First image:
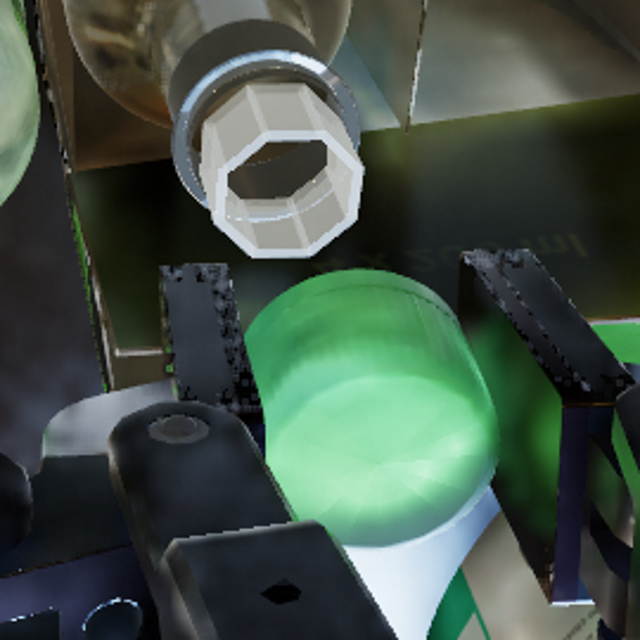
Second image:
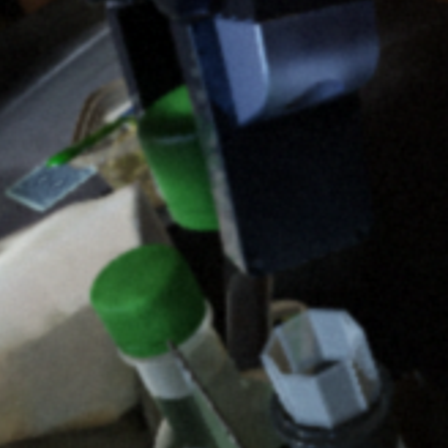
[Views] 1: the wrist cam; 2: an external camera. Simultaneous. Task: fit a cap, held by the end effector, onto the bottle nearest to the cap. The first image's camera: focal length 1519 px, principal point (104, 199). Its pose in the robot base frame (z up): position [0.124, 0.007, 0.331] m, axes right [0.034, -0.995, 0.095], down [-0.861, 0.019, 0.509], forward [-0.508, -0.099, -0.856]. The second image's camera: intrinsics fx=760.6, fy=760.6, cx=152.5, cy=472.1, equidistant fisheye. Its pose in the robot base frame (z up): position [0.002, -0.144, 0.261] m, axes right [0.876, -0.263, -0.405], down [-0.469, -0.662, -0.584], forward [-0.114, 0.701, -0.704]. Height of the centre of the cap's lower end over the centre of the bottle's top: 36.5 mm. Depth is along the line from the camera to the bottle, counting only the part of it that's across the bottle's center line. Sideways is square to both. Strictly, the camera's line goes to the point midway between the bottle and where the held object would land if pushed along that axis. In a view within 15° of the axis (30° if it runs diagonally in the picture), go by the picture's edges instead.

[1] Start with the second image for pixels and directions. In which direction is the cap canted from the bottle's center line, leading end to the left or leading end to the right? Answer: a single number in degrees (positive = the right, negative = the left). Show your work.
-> Leading end at (245, 188)
10 mm back along its center line: (224, 134)
If it were straight, that would be at (223, 137)
The difference has a component of 1.9 px to the right
At about 6.38 px/mm, that's 1.9 / 6.38 = 0.3 mm
Its tail end leans asin(0.3 / 10) = 2° that way, so its leading end points to the left
Answer: -2

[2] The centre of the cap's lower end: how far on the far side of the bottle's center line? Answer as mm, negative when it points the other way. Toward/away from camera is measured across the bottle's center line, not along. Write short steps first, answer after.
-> The second image: leading end at (245, 188), bottle at (311, 343)
The first image: leading end at (349, 368), bottle at (288, 196)
Let g be the gap along the axis, d the offset away from the second image's camera, and s the offset to the right in the second image
s ≈ -0.6 mm
In the second image it looks 27.5 mm out along the axis: 0.75 g + 0.66 d = 27.5
In the first image it looks 20.1 mm out along the axis: 0.54 g - 0.48 d - 0.69 s = 20.1
Solving: g = 36.6 mm, d = 0.1 mm
Answer: 0.1

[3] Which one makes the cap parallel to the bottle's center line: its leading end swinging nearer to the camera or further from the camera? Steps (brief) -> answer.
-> If it were straight, the cap would be seen about 61° from end-on
It's seen about 65° from end-on
Its tail end leans 65 - 61 = 4° further from the camera, so its leading end points nearer to the camera
Answer: further

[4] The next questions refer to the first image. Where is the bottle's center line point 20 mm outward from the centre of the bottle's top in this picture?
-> (321, 281)

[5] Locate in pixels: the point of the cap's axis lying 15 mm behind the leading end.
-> (375, 451)

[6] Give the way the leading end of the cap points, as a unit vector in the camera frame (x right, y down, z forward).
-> [-0.03, -0.47, 0.88]

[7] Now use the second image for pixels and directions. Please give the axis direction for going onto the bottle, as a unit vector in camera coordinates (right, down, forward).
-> [0.40, 0.58, 0.70]

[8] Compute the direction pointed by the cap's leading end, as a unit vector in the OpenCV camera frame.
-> [0.38, 0.65, 0.66]

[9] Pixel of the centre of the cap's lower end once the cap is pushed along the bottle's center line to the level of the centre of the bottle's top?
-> (308, 343)

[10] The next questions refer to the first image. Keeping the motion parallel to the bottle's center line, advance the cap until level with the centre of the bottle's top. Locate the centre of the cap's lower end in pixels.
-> (284, 199)
